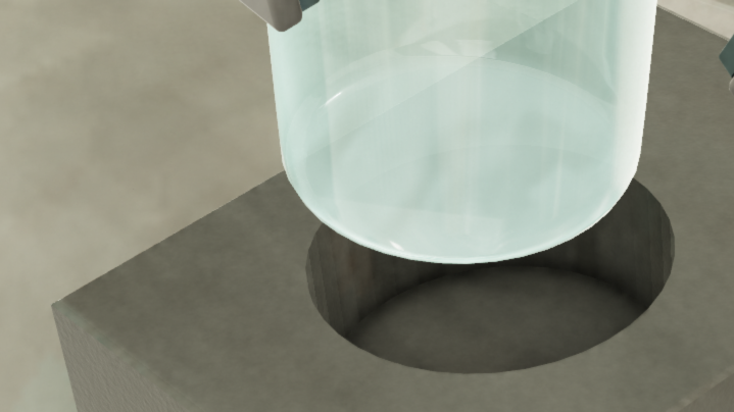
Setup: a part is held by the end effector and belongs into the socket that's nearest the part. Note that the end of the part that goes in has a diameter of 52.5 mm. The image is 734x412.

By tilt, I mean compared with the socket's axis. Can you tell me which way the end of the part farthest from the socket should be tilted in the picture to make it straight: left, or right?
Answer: Left

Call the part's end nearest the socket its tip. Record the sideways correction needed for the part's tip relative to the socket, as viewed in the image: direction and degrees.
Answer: Right, 5°

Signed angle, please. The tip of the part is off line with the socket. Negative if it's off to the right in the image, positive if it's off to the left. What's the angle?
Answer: 5°

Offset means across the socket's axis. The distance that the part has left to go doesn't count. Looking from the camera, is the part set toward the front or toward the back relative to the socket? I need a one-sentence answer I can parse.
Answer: It is set toward the back.

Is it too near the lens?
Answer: No

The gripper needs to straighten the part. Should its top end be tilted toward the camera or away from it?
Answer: away

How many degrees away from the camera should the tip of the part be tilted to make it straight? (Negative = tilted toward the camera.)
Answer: -2°

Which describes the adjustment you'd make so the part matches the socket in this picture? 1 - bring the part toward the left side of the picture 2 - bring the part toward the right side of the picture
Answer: 2

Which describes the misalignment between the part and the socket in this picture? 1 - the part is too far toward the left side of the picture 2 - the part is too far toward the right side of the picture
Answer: 1

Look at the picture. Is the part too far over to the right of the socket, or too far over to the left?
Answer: left
